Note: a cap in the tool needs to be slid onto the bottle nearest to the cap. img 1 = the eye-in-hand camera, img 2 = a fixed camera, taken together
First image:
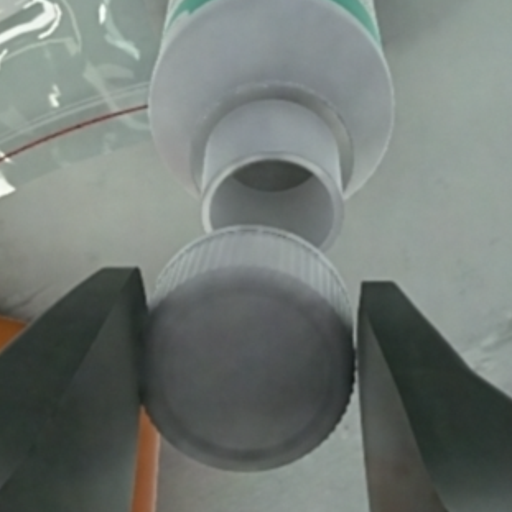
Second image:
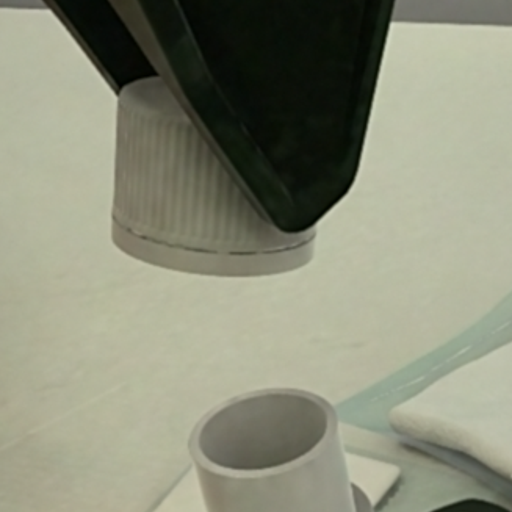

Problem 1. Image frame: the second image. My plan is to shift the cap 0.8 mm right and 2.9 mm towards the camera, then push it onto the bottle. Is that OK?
No. Swing the cap's back end 16° left and 8° towards the camera, pivoting on its leading end. Then make that move, and push it straight on.
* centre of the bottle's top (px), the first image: [272, 214]
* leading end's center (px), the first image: [250, 323]
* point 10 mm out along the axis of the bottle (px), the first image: [272, 247]
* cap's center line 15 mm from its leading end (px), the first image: [246, 360]
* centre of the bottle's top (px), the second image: [263, 430]
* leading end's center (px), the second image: [214, 243]
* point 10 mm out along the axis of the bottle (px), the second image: [250, 374]
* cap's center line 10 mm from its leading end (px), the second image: [218, 173]
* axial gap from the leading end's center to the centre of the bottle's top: 30.4 mm
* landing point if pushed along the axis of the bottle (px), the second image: [255, 420]
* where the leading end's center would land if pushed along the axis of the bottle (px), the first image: [252, 212]
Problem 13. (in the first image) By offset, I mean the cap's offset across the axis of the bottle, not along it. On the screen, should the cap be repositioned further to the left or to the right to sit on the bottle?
It should be repositioned further to the right.
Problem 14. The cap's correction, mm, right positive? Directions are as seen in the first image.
3.0 mm
